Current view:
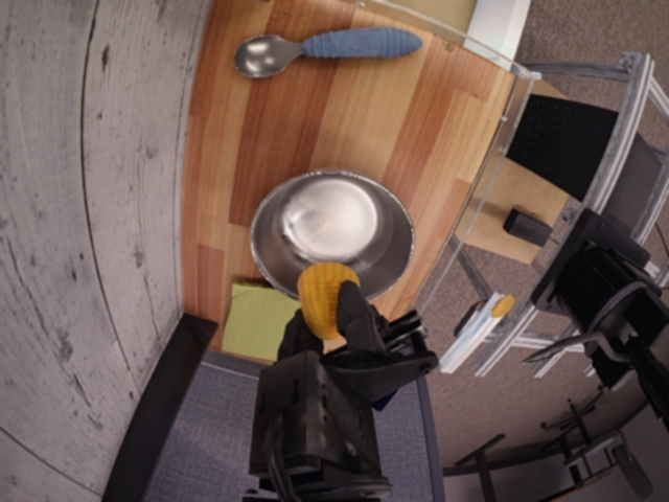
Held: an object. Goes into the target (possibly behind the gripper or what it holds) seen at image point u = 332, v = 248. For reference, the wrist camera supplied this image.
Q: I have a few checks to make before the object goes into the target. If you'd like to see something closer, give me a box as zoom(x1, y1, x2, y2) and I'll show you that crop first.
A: zoom(150, 90, 420, 360)
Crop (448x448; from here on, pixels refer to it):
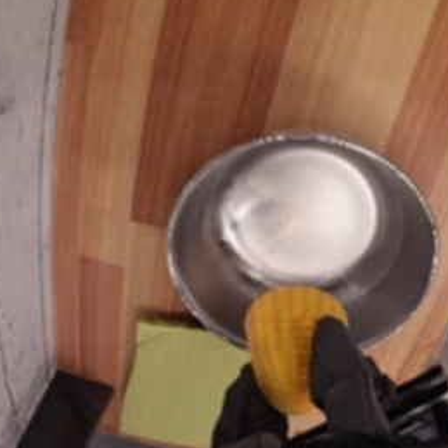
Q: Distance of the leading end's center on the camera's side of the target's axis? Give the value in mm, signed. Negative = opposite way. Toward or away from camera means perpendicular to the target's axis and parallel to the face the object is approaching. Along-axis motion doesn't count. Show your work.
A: Leading end at (296, 327), target at (302, 263)
Gap along the axis ≈ 27.9 mm
Pushed straight in, it lands at (297, 287)
Its miss has a component of 24.2 px farther from the camera
Scale that way ≈ 1.94 px/mm
Offset = 24.2 / 1.94 = 12.5 mm
=> -12.5
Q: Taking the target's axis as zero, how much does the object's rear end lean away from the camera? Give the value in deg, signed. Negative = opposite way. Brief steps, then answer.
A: Leading end at (296, 327)
30 mm back along its center line: (296, 383)
If it were straight, that would be at (294, 380)
The difference has a component of 3.2 px farther from the camera
At about 2.02 px/mm, that's 3.2 / 2.02 = 1.6 mm
Its rear end leans asin(1.6 / 30) = 3° that way, so its leading end points closer to the camera
=> 3
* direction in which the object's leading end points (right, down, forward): [-0.02, -0.57, 0.82]
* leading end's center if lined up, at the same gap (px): (301, 301)
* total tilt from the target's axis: 3°
